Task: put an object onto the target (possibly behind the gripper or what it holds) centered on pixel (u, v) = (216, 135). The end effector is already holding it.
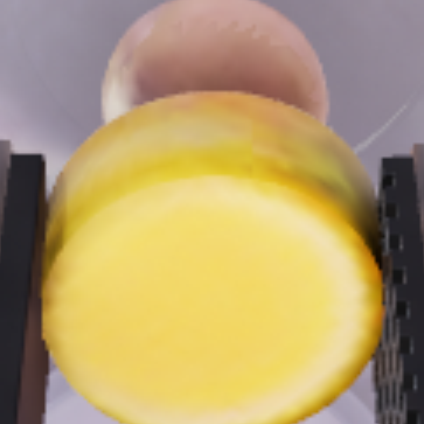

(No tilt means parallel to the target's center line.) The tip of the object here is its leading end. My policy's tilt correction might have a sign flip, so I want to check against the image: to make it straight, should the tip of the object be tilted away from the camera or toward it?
The tip should be tilted away from the camera.
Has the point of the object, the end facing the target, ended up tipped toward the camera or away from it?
Toward the camera
